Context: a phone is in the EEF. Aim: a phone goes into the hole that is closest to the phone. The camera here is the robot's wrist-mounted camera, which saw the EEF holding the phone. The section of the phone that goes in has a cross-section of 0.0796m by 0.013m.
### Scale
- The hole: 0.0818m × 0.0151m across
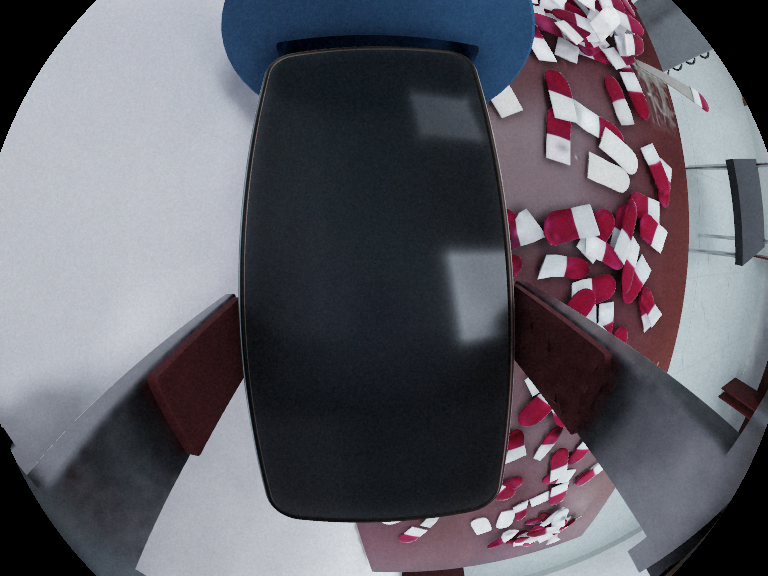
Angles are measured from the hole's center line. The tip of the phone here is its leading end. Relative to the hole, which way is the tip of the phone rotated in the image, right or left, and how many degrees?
Left, 2 degrees
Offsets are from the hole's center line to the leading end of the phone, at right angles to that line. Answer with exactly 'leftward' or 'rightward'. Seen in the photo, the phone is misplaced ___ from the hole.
leftward
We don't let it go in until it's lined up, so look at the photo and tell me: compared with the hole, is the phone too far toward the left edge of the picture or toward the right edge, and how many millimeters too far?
Toward the left edge, 3 mm
